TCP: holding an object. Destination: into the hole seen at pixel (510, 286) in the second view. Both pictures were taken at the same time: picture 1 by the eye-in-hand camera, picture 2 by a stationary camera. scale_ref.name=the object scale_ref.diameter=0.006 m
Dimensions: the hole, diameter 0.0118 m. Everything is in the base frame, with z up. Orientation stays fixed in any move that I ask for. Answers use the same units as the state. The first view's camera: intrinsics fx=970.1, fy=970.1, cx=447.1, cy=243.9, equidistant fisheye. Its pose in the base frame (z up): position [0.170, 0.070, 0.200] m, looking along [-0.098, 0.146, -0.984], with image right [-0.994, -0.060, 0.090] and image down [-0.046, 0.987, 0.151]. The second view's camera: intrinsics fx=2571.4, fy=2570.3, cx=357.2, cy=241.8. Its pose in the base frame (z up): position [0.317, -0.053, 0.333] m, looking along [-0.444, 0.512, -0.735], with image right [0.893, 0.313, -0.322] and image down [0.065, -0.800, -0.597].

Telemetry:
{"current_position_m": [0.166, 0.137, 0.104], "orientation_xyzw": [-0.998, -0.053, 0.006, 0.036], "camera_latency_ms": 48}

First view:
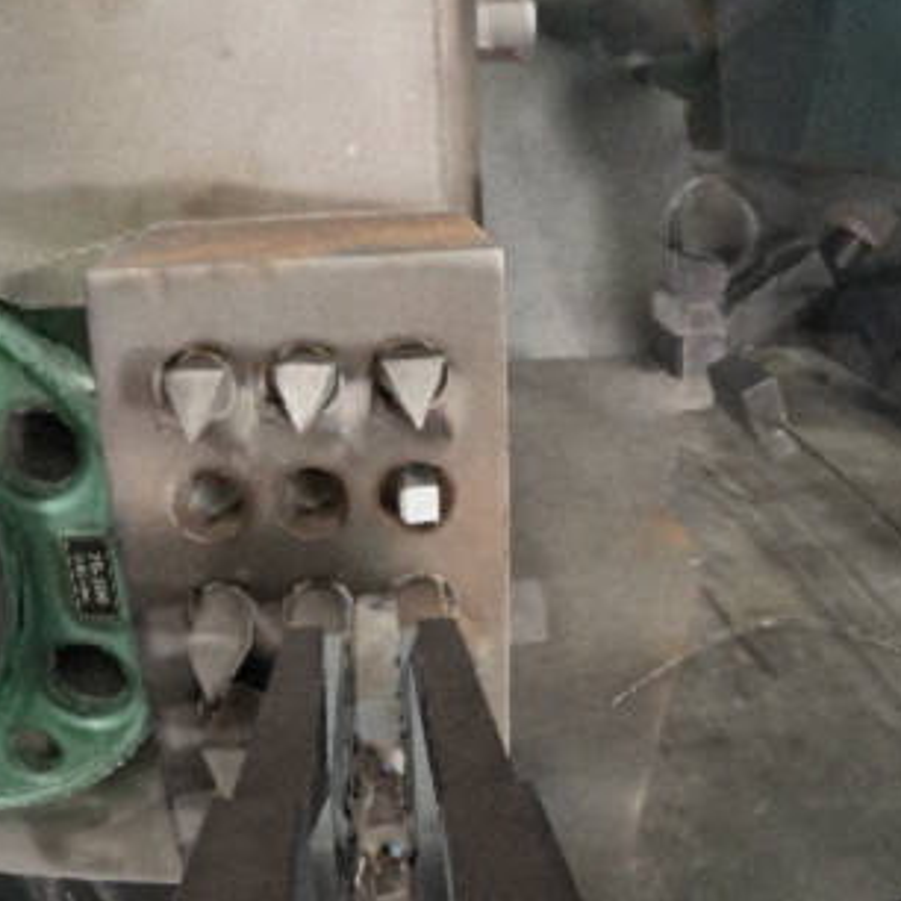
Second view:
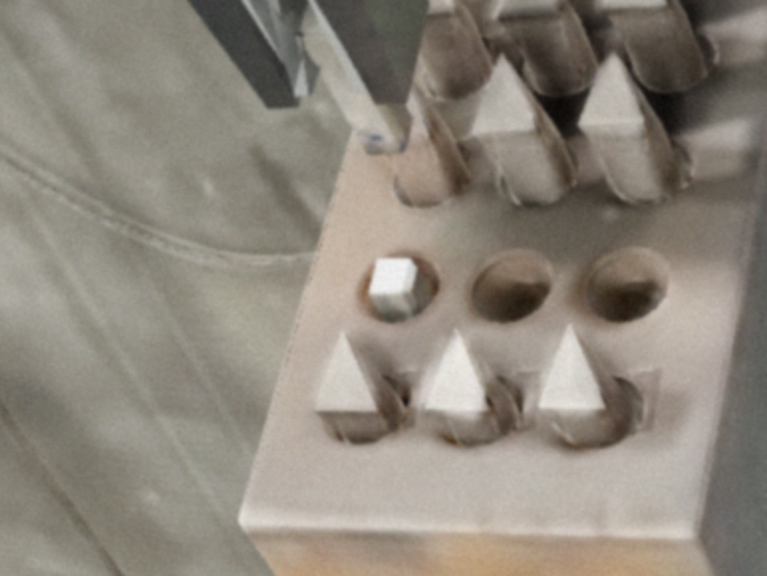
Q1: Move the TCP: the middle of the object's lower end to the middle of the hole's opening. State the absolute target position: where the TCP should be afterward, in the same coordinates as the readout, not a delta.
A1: [0.176, 0.133, 0.075]
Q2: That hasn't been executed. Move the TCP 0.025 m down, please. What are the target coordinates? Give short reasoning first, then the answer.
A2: Now at [0.166, 0.137, 0.104]
Move by [0.000, 0.000, -0.025]
x: 0.166 + 0.000 = 0.166
y: 0.137 + 0.000 = 0.137
z: 0.104 - 0.025 = 0.079
Answer: [0.166, 0.137, 0.079]
